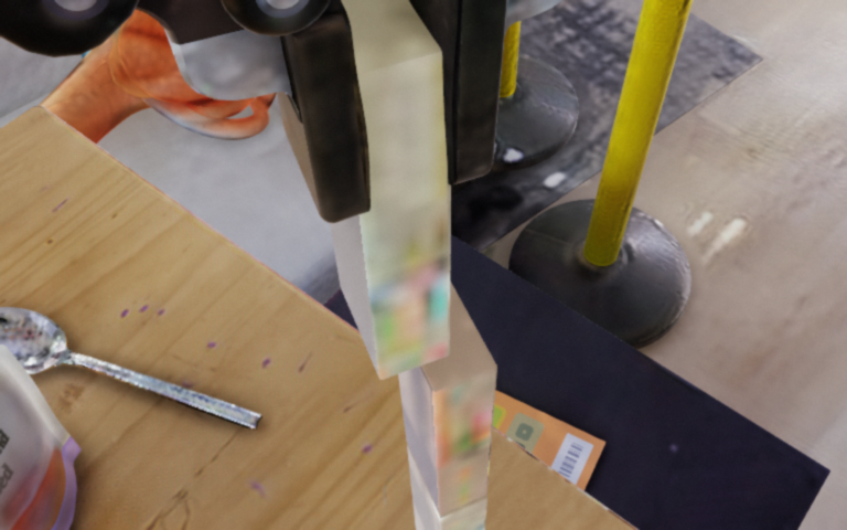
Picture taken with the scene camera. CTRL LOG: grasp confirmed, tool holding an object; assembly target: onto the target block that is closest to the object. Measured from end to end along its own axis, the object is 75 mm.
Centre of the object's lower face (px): (393,320)
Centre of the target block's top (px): (442,333)
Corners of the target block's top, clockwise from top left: (388,301), (450,278), (499,367), (432,393)
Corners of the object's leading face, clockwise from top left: (339,286), (405,264), (450,356), (380,381)
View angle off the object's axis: 33.5°
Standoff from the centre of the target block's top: 10 mm
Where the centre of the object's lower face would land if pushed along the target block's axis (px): (396,345)
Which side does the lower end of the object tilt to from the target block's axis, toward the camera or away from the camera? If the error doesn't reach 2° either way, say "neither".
neither
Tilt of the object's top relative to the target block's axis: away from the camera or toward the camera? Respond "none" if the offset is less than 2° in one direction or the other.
none
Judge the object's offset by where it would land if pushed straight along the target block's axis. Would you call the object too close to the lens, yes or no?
Yes
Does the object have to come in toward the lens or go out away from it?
out
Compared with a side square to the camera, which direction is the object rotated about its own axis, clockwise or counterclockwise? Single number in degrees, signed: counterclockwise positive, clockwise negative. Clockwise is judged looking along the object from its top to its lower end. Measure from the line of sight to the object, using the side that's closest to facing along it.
16.5
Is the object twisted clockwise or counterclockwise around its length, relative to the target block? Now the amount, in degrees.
1.0° clockwise
